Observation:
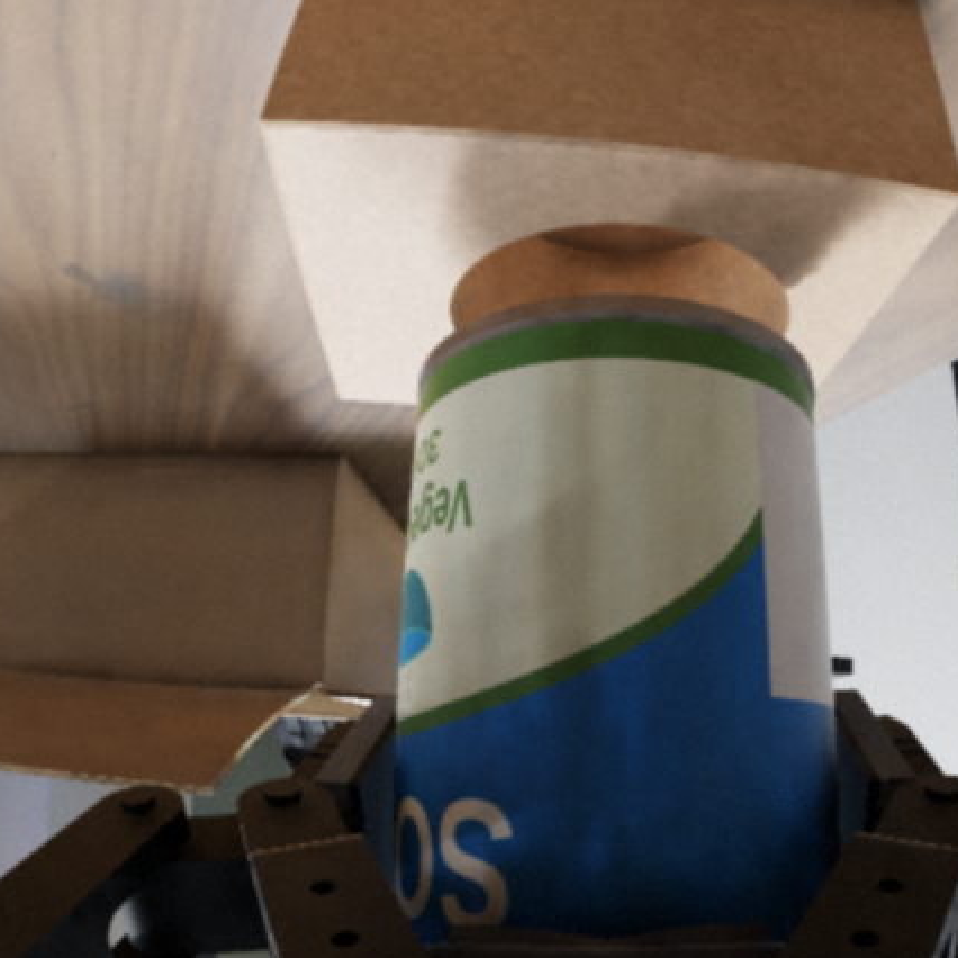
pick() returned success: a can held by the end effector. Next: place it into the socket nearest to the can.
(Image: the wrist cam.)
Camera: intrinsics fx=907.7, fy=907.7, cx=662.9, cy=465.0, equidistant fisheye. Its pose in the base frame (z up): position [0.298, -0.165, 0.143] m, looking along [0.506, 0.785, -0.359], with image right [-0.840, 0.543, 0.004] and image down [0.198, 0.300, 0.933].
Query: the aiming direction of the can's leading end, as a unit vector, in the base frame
[0.02, 0.01, -1.00]

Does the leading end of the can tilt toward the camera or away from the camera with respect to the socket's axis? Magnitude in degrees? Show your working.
If it were straight, the can would be seen about 65° from end-on
It's seen about 64° from end-on
Its tail end leans 65 - 64 = 1° toward the camera, so its leading end points away from the camera
Final answer: away, 1°

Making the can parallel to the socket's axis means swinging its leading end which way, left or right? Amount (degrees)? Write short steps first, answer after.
Leading end at (616, 398)
50 mm back along its center line: (615, 699)
If it were straight, that would be at (612, 700)
The difference has a component of 3.5 px right
At about 6.64 px/mm, that's 3.5 / 6.64 = 0.5 mm
Its tail end leans asin(0.5 / 50) = 1° that way, so its leading end points left
Final answer: right, 1°

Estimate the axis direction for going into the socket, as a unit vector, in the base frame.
[0.00, 0.00, -1.00]

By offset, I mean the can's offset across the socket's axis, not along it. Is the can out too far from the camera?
No

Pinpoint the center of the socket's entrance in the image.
(619, 323)

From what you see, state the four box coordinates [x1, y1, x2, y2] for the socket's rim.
[449, 223, 789, 396]

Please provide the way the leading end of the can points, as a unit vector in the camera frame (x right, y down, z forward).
[-0.01, -0.93, 0.37]

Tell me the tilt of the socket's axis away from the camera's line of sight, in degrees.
60°

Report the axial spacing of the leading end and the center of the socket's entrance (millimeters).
25.0 mm

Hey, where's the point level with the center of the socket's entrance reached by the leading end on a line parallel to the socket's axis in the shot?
(618, 273)

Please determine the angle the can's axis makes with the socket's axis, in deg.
1°
